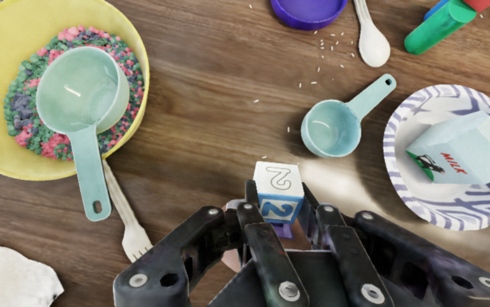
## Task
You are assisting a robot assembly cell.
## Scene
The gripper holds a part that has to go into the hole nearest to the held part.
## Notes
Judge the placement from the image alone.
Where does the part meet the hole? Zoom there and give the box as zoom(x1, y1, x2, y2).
zoom(220, 150, 340, 270)
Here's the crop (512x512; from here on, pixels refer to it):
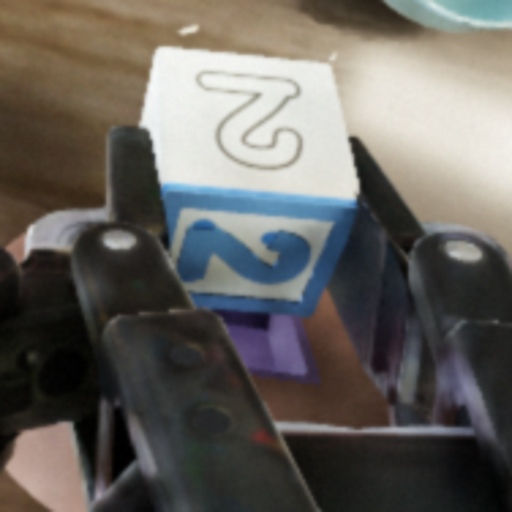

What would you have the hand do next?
Tilt the part's tail end 4 degrees left and 25 degrees away from the camera, pivoting on its leading end. Twist it 4 degrees clockwise, as seen from its tail end. Then slide it straight in.

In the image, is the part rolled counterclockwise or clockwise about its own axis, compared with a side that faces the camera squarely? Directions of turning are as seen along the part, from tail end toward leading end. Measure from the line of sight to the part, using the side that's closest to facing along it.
counterclockwise

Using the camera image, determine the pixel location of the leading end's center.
(217, 235)

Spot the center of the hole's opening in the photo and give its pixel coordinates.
(205, 308)

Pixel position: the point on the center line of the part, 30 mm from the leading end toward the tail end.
(253, 118)

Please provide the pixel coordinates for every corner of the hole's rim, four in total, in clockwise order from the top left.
(118, 252), (278, 274), (308, 376), (117, 349)

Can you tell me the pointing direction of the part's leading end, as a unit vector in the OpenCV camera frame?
[-0.12, 0.76, 0.64]

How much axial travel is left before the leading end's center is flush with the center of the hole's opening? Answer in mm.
14.6 mm

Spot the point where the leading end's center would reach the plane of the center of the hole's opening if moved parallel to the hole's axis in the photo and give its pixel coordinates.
(203, 307)

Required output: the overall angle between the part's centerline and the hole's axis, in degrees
26 degrees
